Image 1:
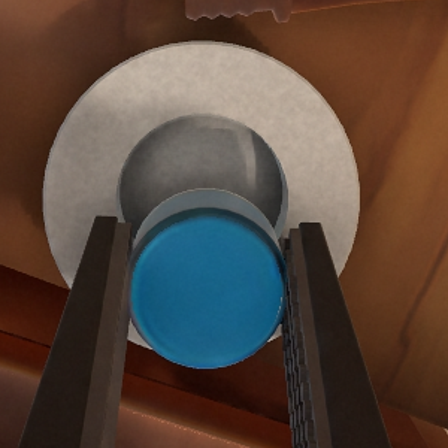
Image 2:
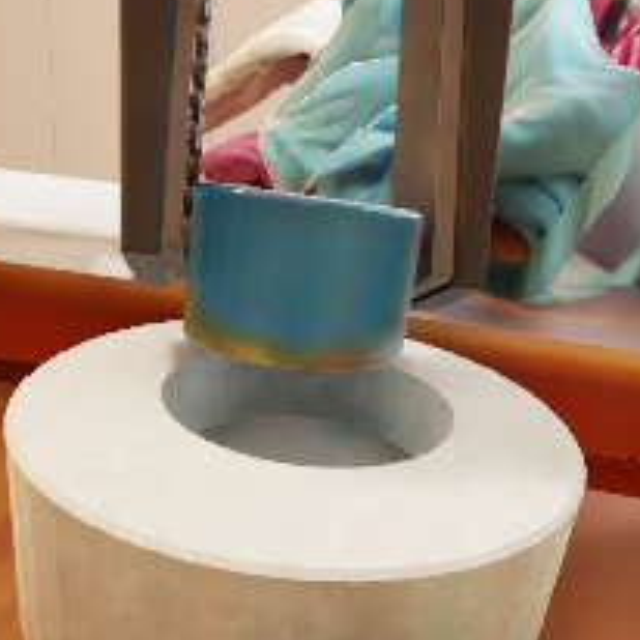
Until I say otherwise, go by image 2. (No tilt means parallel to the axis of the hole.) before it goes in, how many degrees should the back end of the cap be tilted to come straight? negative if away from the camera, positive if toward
+4.1°
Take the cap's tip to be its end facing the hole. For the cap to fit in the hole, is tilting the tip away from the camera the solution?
Yes
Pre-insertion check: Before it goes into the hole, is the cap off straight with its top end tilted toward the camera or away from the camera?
Its top end is tilted 4.1° away from the camera.
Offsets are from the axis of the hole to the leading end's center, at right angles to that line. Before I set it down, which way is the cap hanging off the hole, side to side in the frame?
Left
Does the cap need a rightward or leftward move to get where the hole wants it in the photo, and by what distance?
Rightward, 3.2 mm
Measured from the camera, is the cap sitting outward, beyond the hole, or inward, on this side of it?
Outward
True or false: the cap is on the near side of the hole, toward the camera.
False
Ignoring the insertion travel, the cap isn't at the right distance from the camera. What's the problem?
It's too far from the camera.
